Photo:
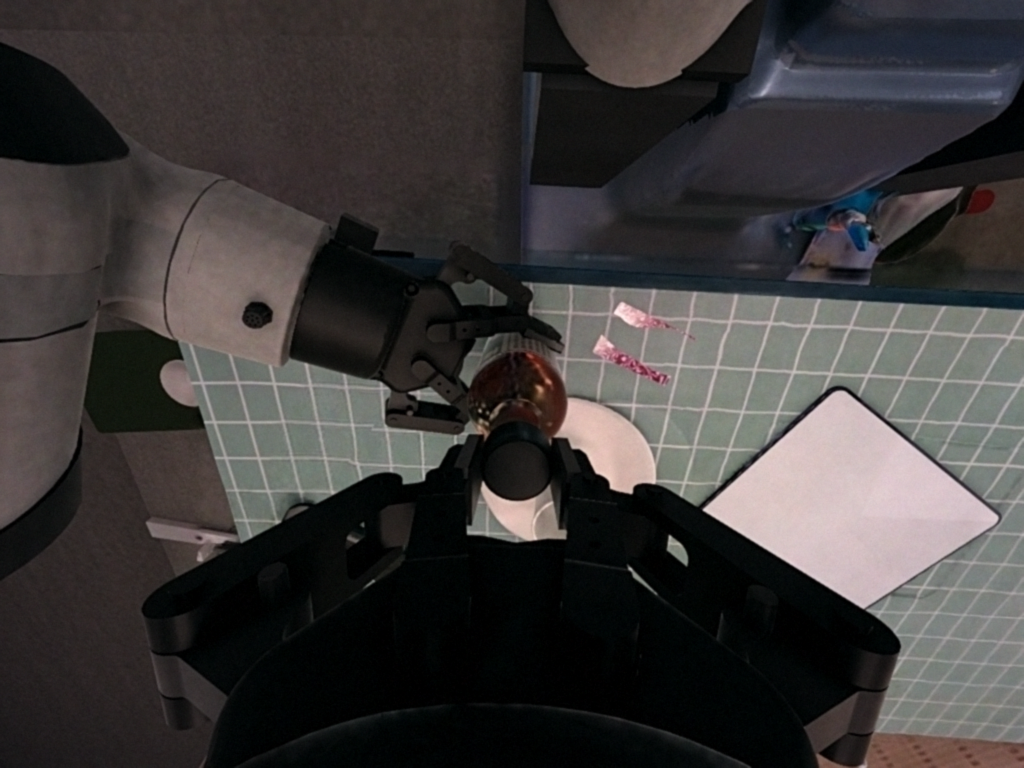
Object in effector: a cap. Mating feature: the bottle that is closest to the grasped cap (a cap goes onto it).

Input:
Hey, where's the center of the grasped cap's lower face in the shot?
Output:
[517, 452]

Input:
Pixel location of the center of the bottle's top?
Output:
[516, 438]

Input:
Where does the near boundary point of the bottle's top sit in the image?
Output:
[516, 416]

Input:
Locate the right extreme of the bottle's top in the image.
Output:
[541, 439]

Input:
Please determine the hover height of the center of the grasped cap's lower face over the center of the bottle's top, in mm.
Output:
21 mm

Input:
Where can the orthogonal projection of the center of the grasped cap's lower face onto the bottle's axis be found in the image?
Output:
[515, 461]

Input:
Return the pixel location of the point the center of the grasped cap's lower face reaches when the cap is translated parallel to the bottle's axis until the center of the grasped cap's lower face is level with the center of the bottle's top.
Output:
[517, 430]

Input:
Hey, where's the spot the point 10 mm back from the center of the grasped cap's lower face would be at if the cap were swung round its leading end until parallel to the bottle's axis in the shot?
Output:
[516, 464]

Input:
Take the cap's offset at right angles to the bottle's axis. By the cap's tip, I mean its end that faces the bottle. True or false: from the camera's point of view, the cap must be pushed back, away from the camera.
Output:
True

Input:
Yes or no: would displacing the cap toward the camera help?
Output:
No

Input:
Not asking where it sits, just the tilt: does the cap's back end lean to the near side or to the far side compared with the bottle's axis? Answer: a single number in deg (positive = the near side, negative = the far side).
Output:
4

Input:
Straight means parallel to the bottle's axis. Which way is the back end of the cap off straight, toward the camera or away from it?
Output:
Toward the camera, by 4°.

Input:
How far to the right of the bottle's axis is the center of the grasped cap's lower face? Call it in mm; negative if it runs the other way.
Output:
1
